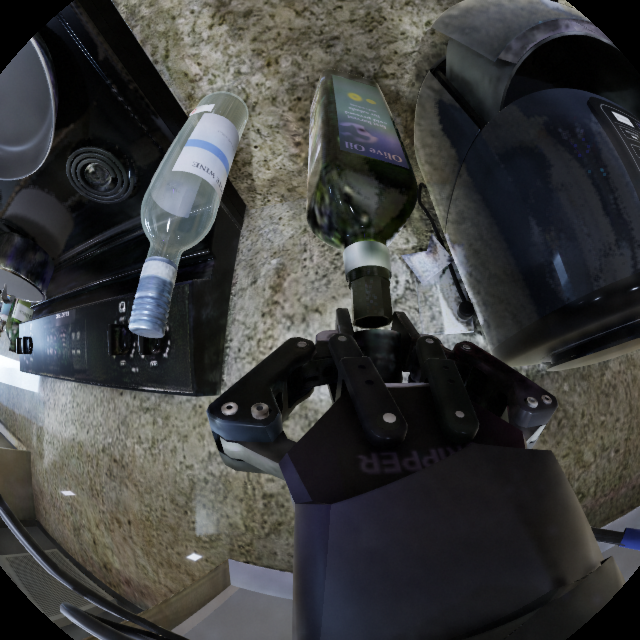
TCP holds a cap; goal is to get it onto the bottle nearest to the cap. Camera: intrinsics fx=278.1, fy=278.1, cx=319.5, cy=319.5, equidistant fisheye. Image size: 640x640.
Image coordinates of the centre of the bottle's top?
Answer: [372, 322]

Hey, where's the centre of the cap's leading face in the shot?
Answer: [374, 336]

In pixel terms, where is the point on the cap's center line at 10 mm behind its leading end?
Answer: [374, 353]

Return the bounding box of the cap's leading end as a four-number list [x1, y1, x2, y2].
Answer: [347, 329, 401, 342]

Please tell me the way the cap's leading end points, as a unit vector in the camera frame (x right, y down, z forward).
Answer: [0.02, -0.95, 0.30]

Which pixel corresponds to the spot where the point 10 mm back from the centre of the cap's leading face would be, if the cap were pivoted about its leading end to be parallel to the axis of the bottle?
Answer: [375, 353]

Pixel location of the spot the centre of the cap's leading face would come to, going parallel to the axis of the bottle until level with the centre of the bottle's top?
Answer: [373, 318]

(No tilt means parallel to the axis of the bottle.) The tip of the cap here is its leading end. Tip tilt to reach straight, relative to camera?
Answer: 3° away from the camera.

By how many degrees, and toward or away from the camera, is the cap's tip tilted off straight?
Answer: 3 degrees, toward the camera.

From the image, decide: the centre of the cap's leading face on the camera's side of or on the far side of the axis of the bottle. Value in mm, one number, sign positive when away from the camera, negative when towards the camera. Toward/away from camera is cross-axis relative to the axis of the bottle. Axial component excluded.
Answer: -8

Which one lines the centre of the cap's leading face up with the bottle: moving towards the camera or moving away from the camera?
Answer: away

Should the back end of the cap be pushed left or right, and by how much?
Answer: Right, 2°

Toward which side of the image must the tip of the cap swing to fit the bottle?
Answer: Left
